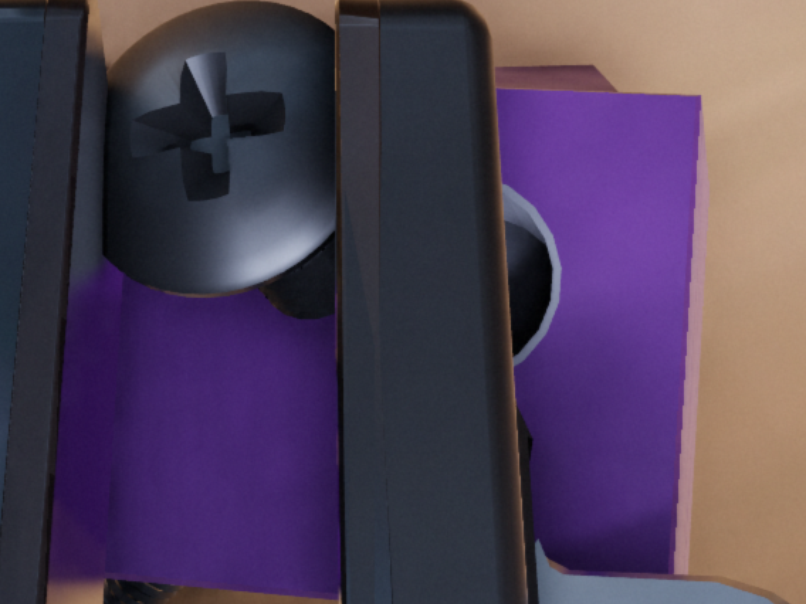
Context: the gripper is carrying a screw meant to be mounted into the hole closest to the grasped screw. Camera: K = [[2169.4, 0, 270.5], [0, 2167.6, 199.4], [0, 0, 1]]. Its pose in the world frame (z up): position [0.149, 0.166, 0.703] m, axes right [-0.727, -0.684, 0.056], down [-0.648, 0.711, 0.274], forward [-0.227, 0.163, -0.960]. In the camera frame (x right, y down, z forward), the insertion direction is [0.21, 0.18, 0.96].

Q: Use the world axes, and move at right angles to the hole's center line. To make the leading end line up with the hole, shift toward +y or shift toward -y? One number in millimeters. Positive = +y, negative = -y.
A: -4.7
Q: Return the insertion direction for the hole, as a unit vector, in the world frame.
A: [-0.49, 0.14, -0.86]
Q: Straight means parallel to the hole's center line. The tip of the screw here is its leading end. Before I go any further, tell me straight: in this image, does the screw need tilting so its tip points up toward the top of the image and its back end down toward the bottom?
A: Yes
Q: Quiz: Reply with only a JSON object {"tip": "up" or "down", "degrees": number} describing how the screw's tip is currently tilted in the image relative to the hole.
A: {"tip": "down", "degrees": 13}
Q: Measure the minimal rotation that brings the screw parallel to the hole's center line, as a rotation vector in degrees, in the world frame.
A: [-5, -14, 0]
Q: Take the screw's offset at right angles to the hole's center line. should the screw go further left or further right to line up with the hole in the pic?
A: further right
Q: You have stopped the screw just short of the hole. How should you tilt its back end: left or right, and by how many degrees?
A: Right, 6°
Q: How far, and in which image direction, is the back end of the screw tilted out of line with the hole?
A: 6° to the left
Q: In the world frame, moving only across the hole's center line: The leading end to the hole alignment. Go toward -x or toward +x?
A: -x
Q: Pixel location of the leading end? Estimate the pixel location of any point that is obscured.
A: [321, 272]
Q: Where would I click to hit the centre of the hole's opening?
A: [452, 278]
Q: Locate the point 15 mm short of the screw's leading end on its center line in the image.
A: [229, 154]
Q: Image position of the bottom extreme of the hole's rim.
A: [453, 378]
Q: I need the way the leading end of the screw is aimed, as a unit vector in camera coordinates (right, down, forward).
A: [0.31, 0.40, 0.86]
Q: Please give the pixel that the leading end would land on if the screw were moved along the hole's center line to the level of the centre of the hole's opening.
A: [335, 283]
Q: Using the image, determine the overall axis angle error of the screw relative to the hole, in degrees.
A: 15°
